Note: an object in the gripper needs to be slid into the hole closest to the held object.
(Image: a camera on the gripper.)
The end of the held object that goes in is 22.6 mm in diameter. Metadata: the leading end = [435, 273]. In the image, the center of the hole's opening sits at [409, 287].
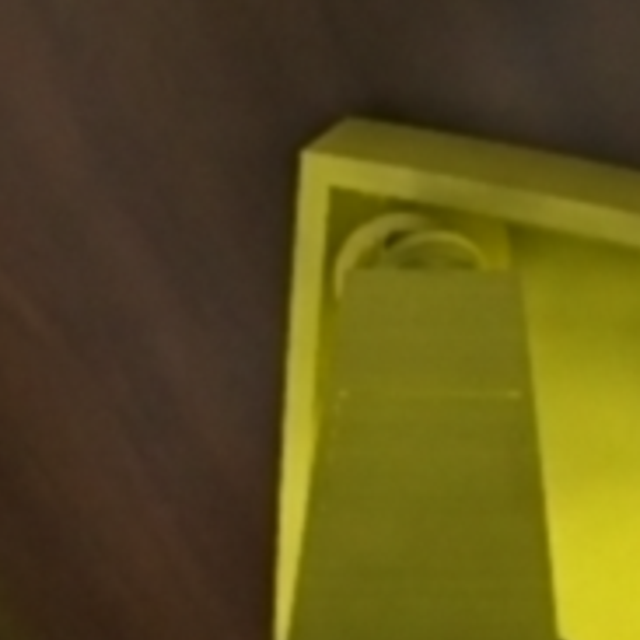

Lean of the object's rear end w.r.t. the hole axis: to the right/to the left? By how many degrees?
right, 13°

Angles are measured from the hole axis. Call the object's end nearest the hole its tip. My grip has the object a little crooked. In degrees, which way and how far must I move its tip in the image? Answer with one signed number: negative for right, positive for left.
-13°

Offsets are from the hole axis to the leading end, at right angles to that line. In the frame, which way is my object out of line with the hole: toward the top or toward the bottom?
top

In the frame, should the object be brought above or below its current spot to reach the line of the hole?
Below

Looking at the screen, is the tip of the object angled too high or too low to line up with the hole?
Too high
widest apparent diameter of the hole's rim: 122 px
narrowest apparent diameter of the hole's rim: 109 px
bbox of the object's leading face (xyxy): [382, 226, 487, 318]
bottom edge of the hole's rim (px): [409, 343]
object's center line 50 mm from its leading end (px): [431, 424]
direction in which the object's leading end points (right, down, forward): [0.01, -0.63, 0.77]
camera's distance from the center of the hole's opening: 22.7 cm
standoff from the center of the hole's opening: 5.6 mm
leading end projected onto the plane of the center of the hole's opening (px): [441, 263]
